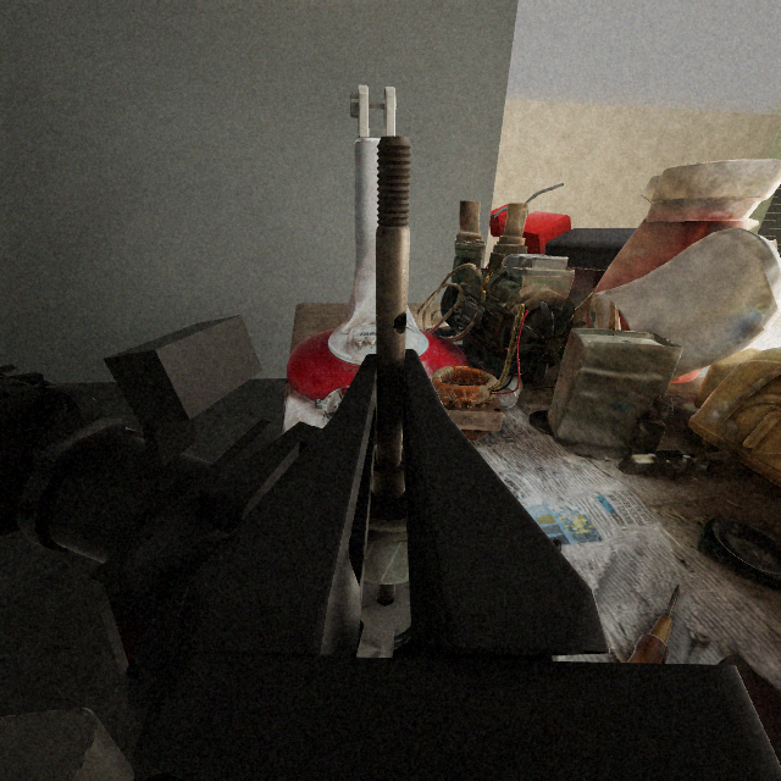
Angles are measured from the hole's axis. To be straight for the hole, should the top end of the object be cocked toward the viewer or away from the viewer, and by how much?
Away from the viewer, 4°
